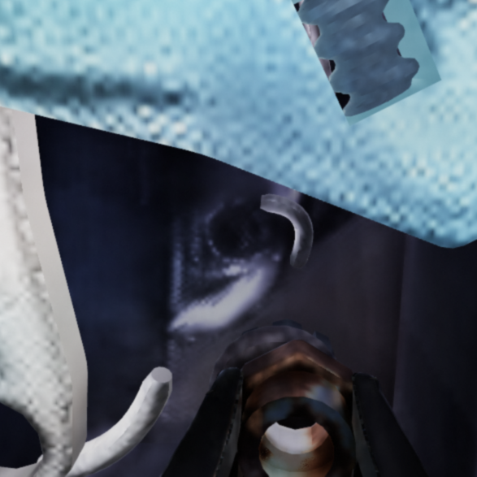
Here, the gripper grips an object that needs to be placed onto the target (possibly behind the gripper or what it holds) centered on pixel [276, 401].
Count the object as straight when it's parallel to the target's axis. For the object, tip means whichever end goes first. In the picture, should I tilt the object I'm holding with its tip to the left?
Yes
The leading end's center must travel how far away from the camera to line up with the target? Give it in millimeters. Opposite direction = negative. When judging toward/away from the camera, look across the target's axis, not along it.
4
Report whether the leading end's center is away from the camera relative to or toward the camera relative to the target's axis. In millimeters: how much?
toward, 4 mm
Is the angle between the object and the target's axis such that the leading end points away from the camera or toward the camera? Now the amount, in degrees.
away, 7°
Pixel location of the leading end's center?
(296,396)
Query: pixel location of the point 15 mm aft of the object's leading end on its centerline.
(296,448)
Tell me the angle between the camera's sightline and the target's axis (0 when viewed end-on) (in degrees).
41°
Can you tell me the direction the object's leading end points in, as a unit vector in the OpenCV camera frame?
[0.03, -0.09, 1.00]
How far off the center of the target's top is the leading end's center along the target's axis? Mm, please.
3 mm
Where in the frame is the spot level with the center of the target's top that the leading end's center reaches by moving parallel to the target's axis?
(295,387)
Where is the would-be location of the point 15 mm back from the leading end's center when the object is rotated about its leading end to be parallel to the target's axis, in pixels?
(300,456)
